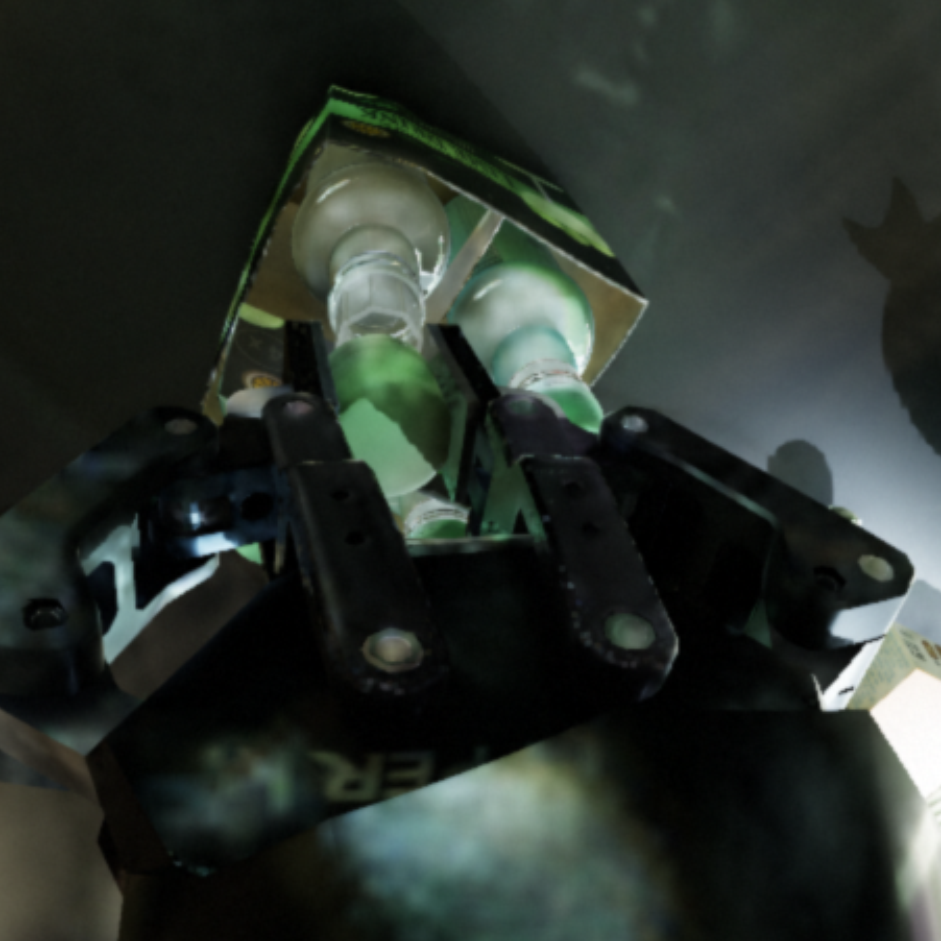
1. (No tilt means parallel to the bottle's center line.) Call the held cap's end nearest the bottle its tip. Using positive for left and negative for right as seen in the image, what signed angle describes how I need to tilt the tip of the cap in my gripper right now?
-7°
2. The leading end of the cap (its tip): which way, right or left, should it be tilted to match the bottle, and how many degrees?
Right, 7°
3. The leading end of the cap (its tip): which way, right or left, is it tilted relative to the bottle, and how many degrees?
Left, 7°
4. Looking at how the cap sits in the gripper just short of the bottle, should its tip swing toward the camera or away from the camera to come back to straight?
Its tip should swing 3° toward the camera.
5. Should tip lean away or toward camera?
toward
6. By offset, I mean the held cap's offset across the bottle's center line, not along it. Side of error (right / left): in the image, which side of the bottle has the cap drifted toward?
Left
